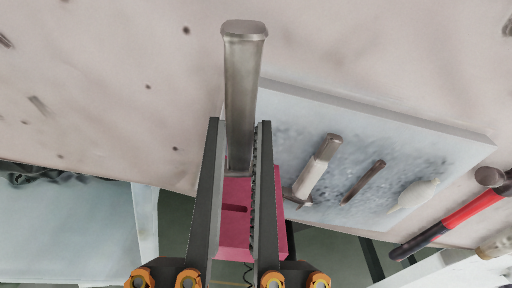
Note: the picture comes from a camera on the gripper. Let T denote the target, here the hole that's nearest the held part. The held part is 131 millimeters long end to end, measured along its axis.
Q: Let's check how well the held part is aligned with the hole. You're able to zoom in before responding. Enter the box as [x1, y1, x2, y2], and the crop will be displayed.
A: [110, 40, 350, 280]
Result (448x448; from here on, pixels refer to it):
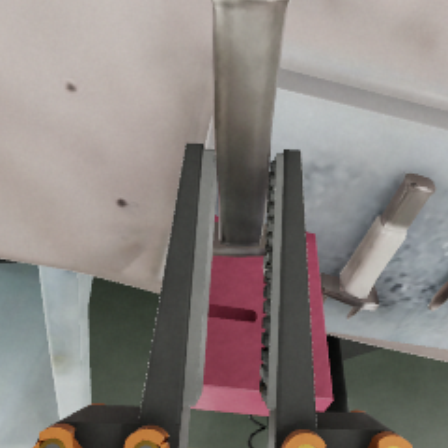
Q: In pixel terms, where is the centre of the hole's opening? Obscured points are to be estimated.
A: [227, 313]
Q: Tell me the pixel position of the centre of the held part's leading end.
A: [236, 275]
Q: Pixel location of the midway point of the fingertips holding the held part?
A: [242, 170]
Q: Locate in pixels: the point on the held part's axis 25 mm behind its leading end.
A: [236, 245]
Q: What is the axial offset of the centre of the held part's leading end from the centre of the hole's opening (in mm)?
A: 43.9
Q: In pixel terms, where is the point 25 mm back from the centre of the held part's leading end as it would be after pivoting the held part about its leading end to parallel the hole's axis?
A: [250, 236]
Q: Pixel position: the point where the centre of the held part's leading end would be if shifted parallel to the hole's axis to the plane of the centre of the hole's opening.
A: [215, 328]
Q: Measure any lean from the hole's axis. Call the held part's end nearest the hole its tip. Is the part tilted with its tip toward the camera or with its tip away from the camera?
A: It's tilted 14° with its tip away from the camera.
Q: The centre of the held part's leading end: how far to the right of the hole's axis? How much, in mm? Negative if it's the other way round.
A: -2.7
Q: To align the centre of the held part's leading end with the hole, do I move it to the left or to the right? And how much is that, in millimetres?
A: 2.7 mm right
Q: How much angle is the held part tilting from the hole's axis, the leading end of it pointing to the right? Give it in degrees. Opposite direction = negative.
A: +8
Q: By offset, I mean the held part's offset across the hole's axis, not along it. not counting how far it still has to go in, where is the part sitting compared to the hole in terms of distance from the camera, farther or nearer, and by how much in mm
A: nearer, 10.4 mm
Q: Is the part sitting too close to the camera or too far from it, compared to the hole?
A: Too close
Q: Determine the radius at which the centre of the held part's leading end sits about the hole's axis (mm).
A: 10.7
